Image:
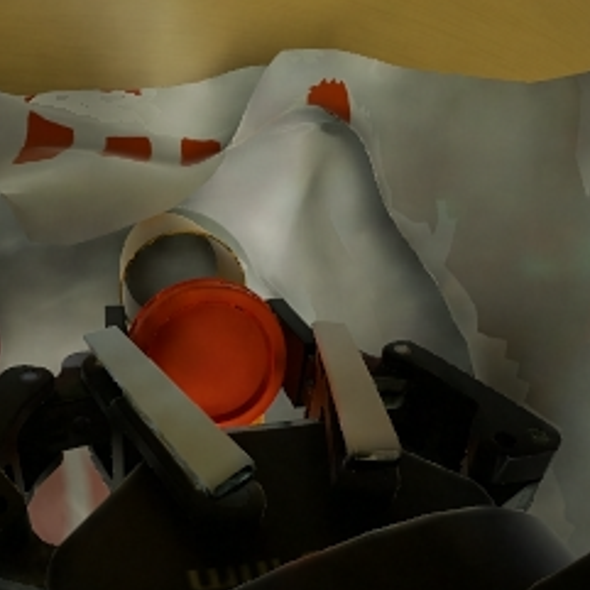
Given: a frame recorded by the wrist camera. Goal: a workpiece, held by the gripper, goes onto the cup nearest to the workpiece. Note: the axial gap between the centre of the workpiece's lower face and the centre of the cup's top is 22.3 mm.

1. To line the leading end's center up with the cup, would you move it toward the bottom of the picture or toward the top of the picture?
up

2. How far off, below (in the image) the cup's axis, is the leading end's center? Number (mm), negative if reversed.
14.5

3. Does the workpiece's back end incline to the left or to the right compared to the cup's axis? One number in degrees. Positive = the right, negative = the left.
-2

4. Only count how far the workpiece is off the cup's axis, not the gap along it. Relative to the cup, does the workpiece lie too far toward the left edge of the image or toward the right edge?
It lies too far toward the right edge.

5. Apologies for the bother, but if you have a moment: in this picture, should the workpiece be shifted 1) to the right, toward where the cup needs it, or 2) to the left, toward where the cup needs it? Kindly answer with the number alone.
2

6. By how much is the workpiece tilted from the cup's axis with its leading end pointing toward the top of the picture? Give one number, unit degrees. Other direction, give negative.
-7
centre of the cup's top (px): (184, 293)
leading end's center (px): (205, 358)
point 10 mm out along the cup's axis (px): (191, 303)
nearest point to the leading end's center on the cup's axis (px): (201, 316)
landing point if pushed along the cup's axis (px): (189, 332)
